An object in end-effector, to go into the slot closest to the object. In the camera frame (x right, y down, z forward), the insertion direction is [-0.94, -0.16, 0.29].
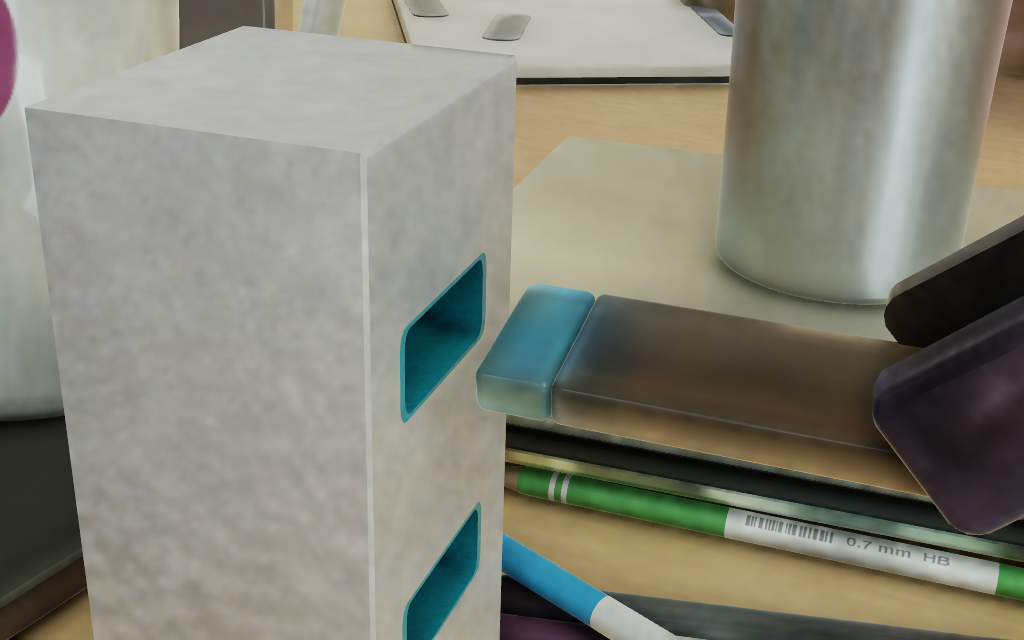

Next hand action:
Roll the object 11.2° clockwise, as seen from its rear end. Then guide it straight in.

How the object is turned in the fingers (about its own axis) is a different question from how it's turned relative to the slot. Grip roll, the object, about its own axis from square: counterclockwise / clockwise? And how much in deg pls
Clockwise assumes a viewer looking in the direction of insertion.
counterclockwise, 11.1°

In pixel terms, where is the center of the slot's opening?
[446, 333]

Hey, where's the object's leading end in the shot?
[502, 342]

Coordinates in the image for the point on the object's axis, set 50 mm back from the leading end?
[864, 407]

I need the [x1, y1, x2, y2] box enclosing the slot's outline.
[404, 256, 483, 419]

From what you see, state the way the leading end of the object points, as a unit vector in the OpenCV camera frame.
[-0.94, -0.16, 0.29]

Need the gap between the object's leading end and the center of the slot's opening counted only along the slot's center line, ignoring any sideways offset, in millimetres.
8.5 mm

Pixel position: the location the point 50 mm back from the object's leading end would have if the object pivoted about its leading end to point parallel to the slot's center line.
[864, 406]

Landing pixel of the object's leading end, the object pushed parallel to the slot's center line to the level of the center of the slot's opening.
[446, 332]

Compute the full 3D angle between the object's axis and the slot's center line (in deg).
0.3°
